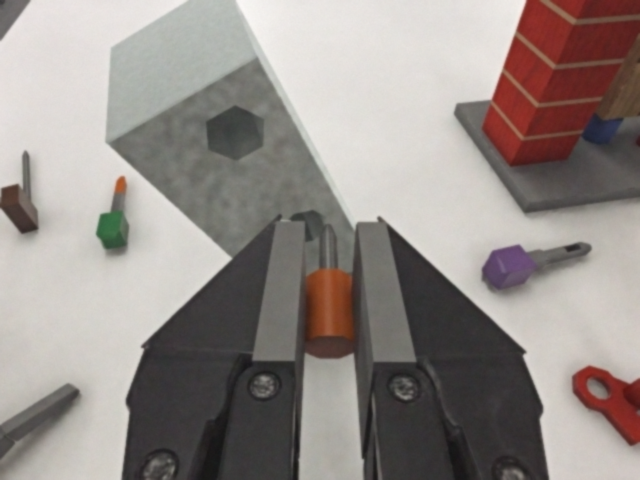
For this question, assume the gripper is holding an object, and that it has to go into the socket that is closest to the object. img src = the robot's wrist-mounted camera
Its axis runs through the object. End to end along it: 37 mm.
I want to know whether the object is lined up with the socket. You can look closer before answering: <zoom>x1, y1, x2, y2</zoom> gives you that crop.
<zoom>260, 140, 510, 390</zoom>
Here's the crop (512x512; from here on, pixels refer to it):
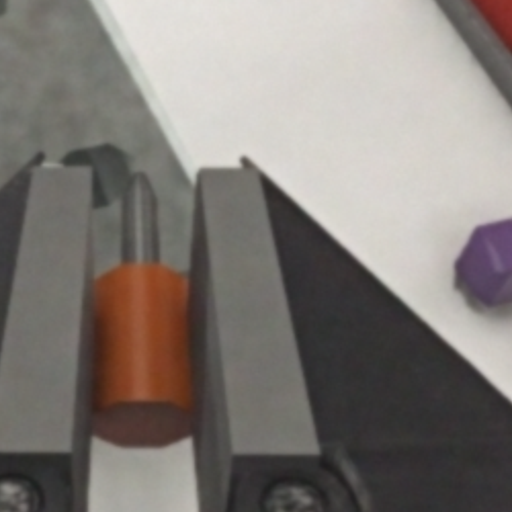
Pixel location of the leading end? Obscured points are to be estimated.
[139, 174]
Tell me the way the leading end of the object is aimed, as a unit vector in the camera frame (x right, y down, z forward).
[0.00, -0.77, 0.64]
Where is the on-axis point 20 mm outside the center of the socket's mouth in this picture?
[131, 290]
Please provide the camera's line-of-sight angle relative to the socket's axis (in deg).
49.1°
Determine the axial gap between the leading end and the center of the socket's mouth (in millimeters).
4 mm
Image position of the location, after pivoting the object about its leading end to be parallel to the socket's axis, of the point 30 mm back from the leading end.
[216, 357]
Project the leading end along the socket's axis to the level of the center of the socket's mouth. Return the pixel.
[130, 153]
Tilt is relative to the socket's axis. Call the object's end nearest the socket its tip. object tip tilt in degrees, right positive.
16.5
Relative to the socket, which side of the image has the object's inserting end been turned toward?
Right
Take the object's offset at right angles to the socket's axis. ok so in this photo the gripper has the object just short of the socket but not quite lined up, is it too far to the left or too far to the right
too far to the right
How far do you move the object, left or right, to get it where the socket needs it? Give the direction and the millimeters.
7 mm left
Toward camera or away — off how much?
2 mm toward the camera.
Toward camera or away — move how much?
2 mm away from the camera.
